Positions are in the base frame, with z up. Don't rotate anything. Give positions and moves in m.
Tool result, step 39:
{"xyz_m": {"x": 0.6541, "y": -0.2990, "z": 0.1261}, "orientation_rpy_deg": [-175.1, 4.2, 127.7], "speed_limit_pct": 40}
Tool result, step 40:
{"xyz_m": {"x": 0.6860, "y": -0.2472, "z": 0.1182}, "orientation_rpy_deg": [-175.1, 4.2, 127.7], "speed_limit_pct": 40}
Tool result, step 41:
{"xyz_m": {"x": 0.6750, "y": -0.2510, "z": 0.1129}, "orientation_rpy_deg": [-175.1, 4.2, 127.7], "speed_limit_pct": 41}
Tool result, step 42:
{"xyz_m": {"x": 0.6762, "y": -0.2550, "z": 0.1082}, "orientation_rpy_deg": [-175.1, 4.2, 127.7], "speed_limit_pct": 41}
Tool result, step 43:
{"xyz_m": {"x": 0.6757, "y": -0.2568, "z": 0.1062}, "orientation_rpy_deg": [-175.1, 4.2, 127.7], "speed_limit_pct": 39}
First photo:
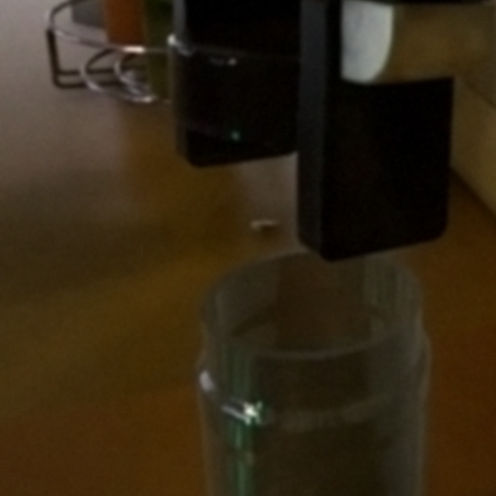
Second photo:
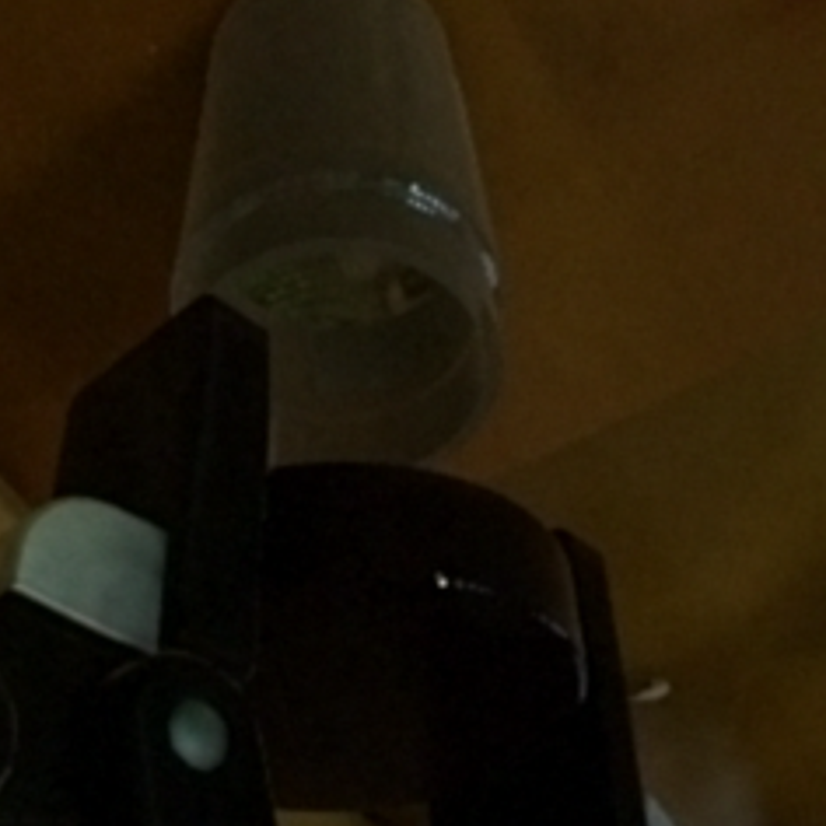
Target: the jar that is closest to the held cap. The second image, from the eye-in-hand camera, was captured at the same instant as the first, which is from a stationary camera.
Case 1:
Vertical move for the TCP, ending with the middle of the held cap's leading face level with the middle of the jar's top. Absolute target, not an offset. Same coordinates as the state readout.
{"x": 0.6757, "y": -0.2568, "z": 0.0708}
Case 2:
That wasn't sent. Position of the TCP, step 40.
{"x": 0.6860, "y": -0.2472, "z": 0.1182}
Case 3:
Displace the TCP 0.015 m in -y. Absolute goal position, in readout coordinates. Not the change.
{"x": 0.6757, "y": -0.2718, "z": 0.1062}
